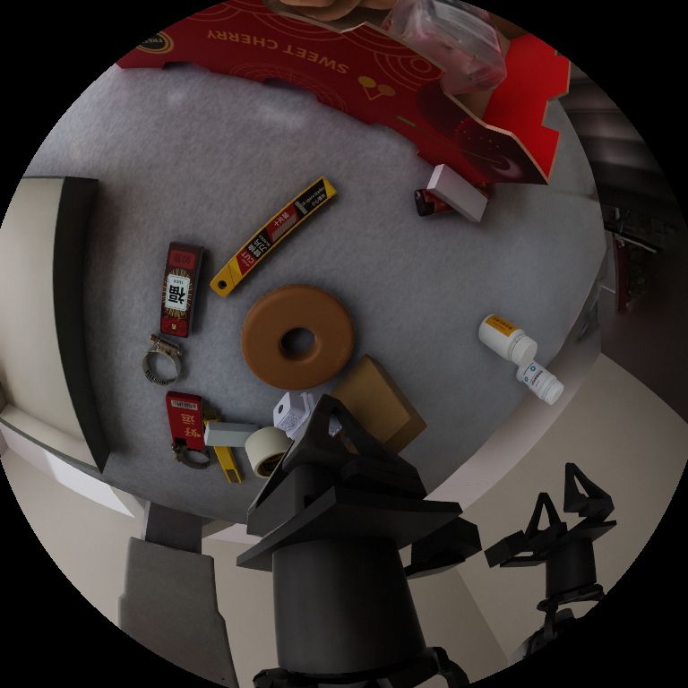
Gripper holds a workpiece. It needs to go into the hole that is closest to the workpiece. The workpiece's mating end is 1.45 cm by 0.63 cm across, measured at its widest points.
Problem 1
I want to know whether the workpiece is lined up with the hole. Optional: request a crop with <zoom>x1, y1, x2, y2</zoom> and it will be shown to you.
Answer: <zoom>290, 370, 390, 470</zoom>
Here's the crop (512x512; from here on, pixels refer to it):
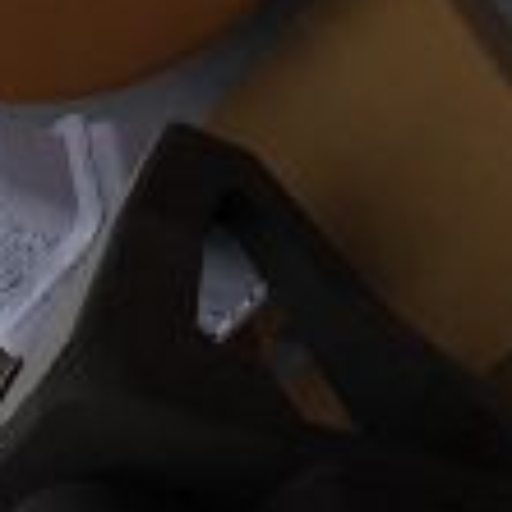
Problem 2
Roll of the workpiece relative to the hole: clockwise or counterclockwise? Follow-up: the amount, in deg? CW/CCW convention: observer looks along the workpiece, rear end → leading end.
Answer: Clockwise, 3.8°
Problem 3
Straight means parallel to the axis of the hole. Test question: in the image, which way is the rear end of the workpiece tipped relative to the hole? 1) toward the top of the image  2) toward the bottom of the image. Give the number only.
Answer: 2
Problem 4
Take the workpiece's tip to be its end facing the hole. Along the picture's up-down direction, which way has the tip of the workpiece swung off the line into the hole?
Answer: Upward
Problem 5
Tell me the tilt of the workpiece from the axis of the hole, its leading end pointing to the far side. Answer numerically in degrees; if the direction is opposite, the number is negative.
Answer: -1.1
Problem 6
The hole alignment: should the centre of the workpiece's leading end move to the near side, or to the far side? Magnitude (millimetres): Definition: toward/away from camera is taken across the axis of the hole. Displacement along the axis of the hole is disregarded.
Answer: Near side, 0.4 mm
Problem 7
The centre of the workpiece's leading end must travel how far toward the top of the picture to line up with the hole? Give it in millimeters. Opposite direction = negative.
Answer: 0.1
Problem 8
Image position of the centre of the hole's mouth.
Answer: [315, 322]
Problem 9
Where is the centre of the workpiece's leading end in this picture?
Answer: [281, 311]
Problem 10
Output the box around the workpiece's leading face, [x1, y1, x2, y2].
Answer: [246, 265, 318, 355]
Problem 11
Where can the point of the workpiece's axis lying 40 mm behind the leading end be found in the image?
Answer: [48, 234]
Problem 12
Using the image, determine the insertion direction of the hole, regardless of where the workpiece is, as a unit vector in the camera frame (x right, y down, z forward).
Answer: [0.73, 0.47, 0.50]
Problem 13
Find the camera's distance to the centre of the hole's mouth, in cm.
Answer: 19.5 cm
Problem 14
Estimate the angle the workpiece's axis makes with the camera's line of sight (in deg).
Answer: 52.0°
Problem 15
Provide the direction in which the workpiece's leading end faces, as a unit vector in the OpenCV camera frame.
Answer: [0.75, 0.43, 0.50]
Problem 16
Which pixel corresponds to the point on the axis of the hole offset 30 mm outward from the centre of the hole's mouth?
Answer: [157, 263]
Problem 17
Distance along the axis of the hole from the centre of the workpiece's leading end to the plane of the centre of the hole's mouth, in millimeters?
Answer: 6.4 mm
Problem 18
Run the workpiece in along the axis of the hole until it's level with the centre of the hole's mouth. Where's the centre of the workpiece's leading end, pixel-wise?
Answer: [313, 322]
